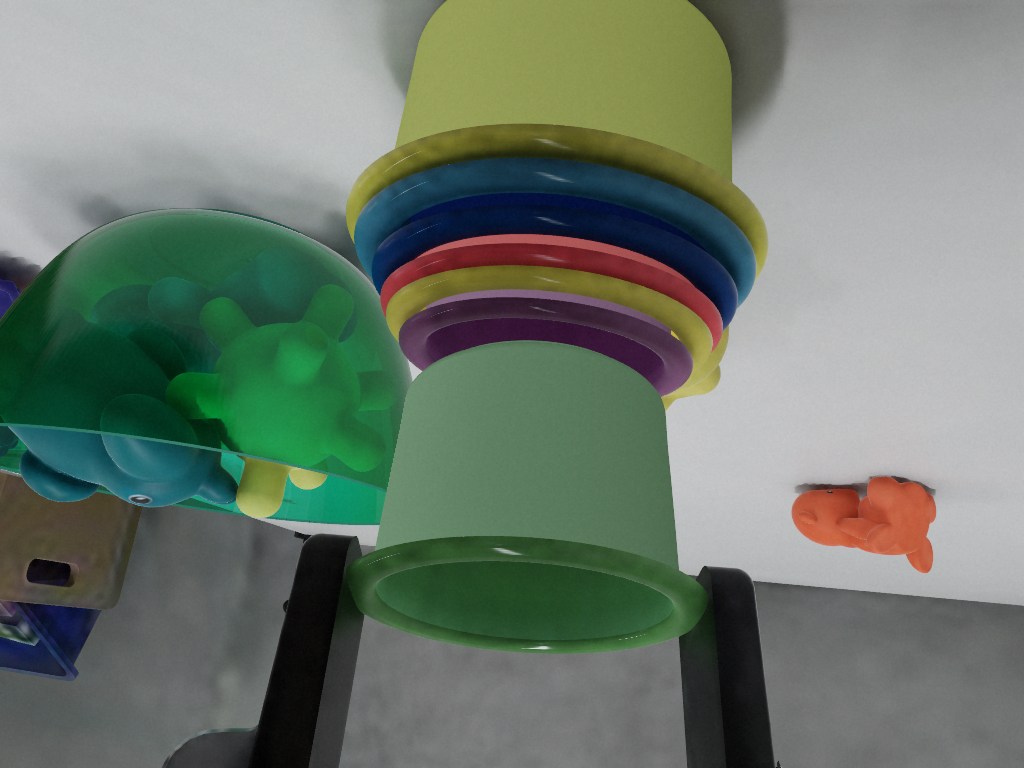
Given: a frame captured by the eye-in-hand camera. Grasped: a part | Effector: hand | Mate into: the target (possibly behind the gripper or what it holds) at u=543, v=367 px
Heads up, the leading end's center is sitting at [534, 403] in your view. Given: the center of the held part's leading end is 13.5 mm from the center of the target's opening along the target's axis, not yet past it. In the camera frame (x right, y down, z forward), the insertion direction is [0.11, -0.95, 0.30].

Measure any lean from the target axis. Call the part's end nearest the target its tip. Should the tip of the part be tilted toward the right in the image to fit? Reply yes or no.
yes

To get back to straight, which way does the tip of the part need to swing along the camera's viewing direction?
Toward the camera

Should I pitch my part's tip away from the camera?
No.

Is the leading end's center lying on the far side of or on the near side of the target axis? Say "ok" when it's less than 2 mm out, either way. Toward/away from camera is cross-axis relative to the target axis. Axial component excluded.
Near side

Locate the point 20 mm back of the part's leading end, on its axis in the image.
[528, 510]

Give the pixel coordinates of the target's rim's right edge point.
[665, 381]

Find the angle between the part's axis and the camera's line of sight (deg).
60

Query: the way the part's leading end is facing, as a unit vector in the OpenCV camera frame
[0.06, -0.86, 0.51]

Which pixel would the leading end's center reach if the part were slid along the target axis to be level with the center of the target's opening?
[542, 331]
